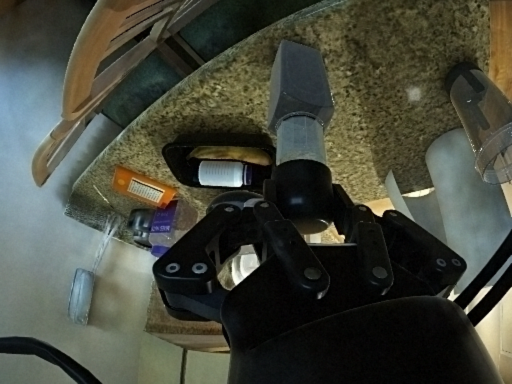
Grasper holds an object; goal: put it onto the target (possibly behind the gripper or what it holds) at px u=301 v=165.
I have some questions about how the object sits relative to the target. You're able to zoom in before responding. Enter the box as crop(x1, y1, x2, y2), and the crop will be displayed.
crop(240, 130, 360, 250)
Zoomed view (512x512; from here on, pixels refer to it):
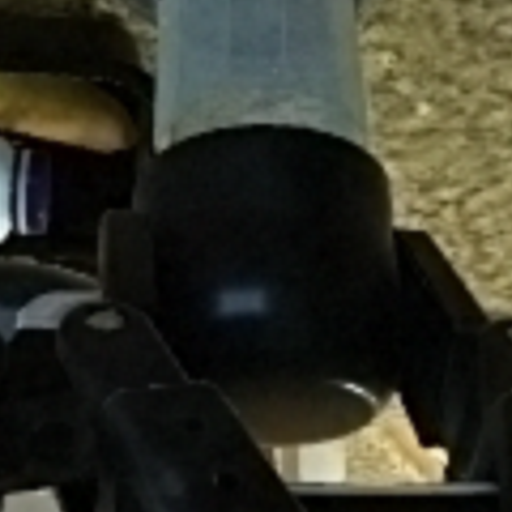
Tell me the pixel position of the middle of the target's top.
(262, 152)
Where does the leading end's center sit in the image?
(262, 197)
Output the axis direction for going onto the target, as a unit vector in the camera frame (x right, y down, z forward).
[0.09, -0.87, 0.48]
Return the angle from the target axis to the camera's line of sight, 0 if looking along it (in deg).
54 degrees
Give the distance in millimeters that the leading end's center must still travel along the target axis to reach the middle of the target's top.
10.1 mm
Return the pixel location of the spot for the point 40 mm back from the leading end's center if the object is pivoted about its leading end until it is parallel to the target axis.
(264, 406)
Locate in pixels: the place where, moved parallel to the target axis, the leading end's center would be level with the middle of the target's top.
(261, 151)
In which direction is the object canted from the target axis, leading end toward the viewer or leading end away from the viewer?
toward
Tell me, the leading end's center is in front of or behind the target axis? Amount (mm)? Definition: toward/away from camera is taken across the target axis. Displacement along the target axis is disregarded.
in front, 0.4 mm
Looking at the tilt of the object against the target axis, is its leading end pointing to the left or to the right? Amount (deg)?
0 degrees
